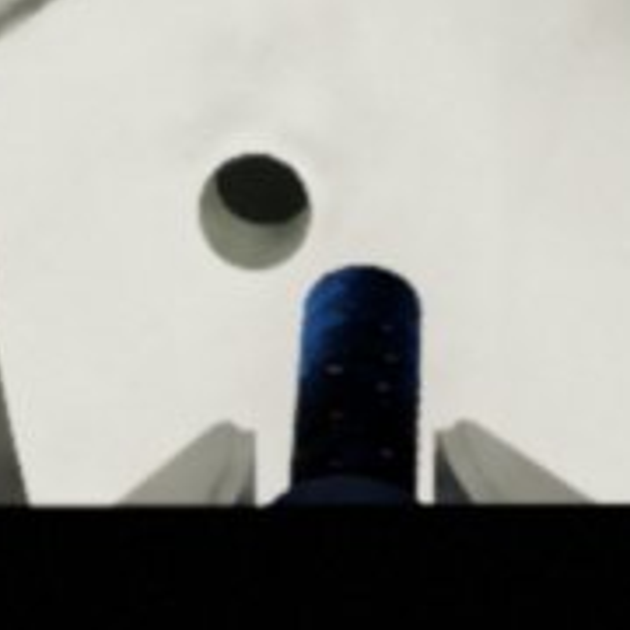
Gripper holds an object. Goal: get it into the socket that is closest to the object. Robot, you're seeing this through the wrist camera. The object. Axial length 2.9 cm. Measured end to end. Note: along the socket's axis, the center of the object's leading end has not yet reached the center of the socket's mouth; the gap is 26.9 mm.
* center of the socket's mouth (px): (255, 211)

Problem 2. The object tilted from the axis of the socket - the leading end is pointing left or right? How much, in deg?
right, 1°

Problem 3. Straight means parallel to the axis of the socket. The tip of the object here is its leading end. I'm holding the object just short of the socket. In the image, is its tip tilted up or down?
Up

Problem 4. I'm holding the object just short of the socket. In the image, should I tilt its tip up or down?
Down
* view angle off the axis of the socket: 13°
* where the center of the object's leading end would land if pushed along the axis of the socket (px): (369, 214)
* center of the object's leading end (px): (362, 306)
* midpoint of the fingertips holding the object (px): (334, 482)
